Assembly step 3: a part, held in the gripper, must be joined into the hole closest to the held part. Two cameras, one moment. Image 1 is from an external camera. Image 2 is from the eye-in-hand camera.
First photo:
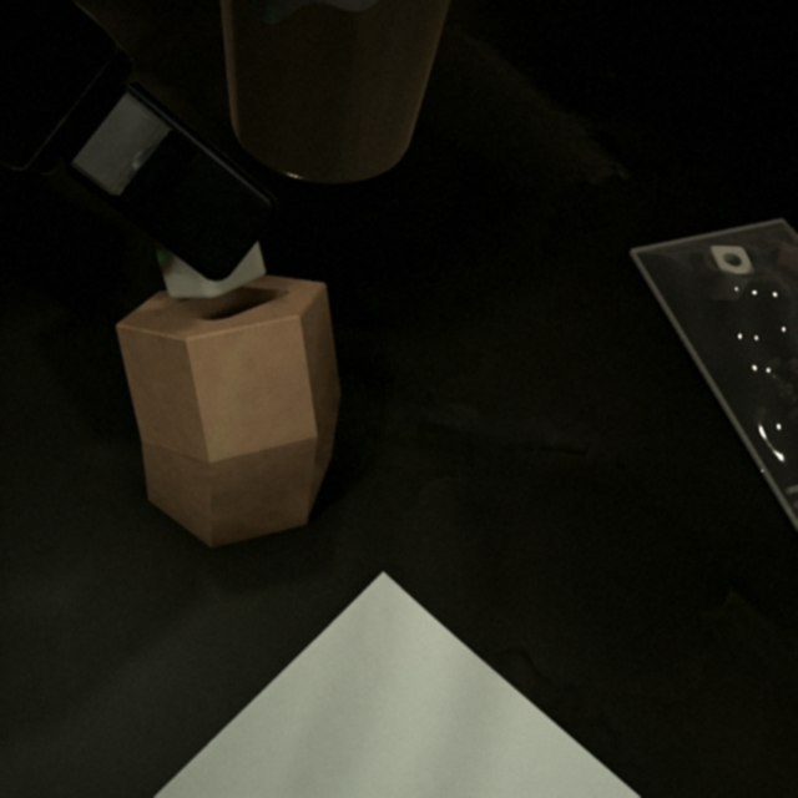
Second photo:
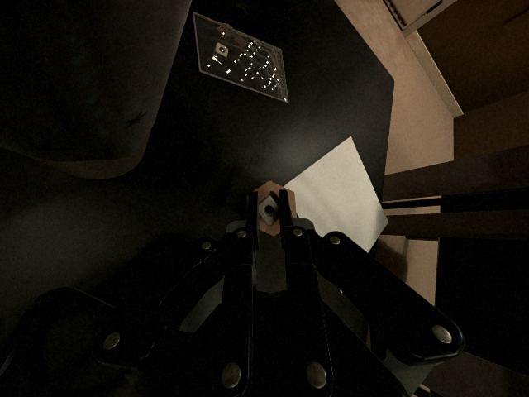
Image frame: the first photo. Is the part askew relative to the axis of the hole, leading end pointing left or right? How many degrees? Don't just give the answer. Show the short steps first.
Leading end at (218, 286)
10 mm back along its center line: (206, 242)
If it were straight, that would be at (210, 242)
The difference has a component of 4.0 px left
At about 4.71 px/mm, that's 4.0 / 4.71 = 0.8 mm
Its rear end leans asin(0.8 / 10) = 5° that way, so its leading end points right
Final answer: right, 5 degrees
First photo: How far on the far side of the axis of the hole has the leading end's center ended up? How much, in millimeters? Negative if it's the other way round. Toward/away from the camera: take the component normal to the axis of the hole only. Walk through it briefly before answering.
Leading end at (218, 286), hole at (224, 302)
Gap along the axis ≈ 3.2 mm
Pushed straight in, it lands at (221, 300)
Its miss has a component of 2.4 px to the far side
Scale that way ≈ 1.22 px/mm
Offset = 2.4 / 1.22 = 2.0 mm
Final answer: +2.0
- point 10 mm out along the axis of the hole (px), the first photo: (216, 257)
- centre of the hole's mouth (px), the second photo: (271, 208)
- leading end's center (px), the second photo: (269, 208)
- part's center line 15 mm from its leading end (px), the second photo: (269, 210)
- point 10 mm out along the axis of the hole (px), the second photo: (271, 208)
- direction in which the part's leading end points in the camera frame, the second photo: [0.03, -0.04, 1.00]
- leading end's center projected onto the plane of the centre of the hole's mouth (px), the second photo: (269, 208)
